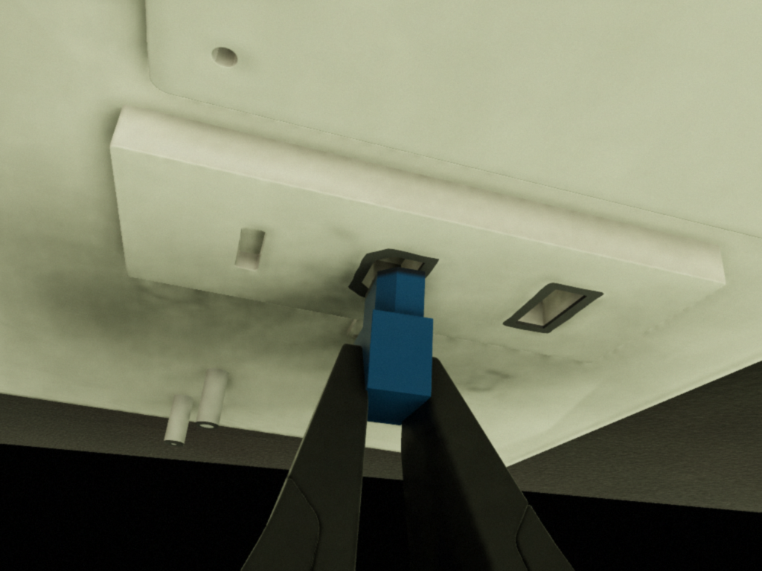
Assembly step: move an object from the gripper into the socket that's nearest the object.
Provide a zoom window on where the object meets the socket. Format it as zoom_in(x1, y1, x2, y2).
zoom_in(290, 160, 590, 460)
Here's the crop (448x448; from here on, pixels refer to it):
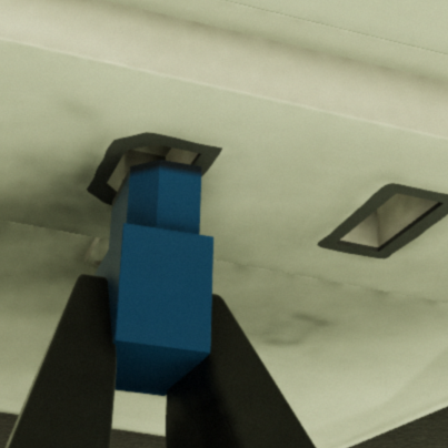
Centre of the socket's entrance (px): (148, 175)
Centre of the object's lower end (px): (152, 189)
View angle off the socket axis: 62.6 deg
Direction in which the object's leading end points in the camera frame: [0.06, -0.89, 0.45]
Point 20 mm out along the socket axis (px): (136, 310)
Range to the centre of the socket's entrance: 14.1 cm
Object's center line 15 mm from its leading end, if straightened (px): (144, 292)
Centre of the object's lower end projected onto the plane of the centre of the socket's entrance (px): (154, 169)

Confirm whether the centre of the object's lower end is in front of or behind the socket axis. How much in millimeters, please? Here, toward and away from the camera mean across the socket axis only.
2.0 mm in front

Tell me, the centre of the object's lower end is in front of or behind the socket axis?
In front

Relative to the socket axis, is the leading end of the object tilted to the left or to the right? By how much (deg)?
1.2 deg left

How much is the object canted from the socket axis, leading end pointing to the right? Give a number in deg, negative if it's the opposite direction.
-1.2
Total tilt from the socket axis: 1.2 deg
